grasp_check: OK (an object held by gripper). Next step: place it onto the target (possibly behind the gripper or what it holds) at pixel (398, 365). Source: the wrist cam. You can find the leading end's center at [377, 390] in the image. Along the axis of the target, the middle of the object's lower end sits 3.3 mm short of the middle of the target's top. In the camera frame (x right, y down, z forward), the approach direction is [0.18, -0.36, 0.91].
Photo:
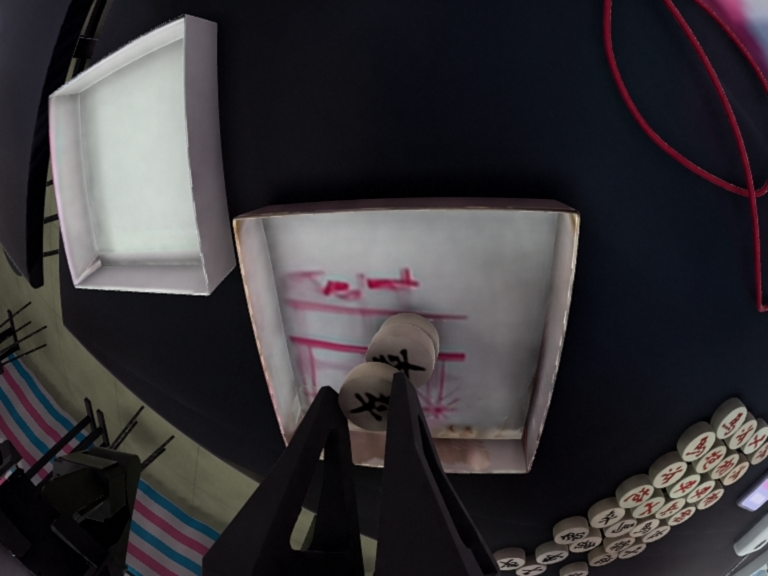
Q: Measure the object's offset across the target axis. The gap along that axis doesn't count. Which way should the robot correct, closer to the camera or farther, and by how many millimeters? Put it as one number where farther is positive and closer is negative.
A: -11.7 mm
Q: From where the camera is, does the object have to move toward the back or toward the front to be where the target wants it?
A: front
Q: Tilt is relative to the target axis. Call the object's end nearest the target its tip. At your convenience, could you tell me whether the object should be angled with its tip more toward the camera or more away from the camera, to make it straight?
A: Toward
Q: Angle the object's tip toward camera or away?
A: toward
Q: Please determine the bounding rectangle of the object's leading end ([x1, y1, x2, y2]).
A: [345, 360, 411, 416]
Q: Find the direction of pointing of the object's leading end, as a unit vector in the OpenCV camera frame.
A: [0.17, -0.30, 0.94]
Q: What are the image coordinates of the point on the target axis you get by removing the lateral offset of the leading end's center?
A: [397, 370]
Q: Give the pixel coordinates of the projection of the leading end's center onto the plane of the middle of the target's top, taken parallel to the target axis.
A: [379, 385]
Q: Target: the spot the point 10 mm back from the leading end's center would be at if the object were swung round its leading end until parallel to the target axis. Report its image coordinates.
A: [372, 406]
